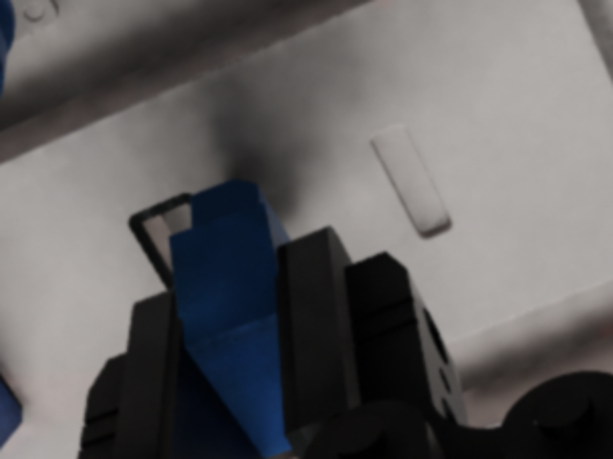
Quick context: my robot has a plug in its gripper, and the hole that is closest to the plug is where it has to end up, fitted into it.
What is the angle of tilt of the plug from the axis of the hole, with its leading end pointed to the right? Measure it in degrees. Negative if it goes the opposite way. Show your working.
Leading end at (248, 230)
20 mm back along its center line: (265, 348)
If it were straight, that would be at (257, 326)
The difference has a component of 7.4 px to the right
At about 8.9 px/mm, that's 7.4 / 8.9 = 0.8 mm
Its rear end leans asin(0.8 / 20) = 2° that way, so its leading end points to the left
=> -2

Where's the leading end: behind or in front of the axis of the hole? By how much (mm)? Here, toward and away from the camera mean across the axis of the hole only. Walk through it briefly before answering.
Leading end at (248, 230), hole at (207, 263)
Gap along the axis ≈ 5.0 mm
Pushed straight in, it lands at (246, 208)
Its miss has a component of 52.4 px toward the viewer
Scale that way ≈ 6.68 px/mm
Offset = 52.4 / 6.68 = 7.8 mm
=> In front, 7.8 mm

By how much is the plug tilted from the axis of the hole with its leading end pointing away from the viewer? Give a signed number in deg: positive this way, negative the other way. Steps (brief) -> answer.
If it were straight, the plug would be seen about 33° from end-on
It's seen about 42° from end-on
Its rear end leans 42 - 33 = 9° away from the viewer, so its leading end points toward the viewer
=> -9
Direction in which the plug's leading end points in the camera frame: [-0.06, -0.59, 0.81]
